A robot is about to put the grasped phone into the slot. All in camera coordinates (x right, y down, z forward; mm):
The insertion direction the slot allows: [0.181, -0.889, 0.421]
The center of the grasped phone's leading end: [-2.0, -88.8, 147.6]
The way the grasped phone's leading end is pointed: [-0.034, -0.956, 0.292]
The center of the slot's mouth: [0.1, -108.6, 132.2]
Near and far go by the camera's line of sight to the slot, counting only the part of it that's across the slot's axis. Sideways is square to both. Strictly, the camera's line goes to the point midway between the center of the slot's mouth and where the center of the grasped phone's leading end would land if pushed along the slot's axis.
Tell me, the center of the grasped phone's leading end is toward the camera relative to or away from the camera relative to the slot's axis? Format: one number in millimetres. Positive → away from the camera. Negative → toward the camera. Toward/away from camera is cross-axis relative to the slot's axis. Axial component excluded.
21

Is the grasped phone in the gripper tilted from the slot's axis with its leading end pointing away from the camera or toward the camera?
toward

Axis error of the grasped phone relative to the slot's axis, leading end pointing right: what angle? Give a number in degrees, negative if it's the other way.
-14
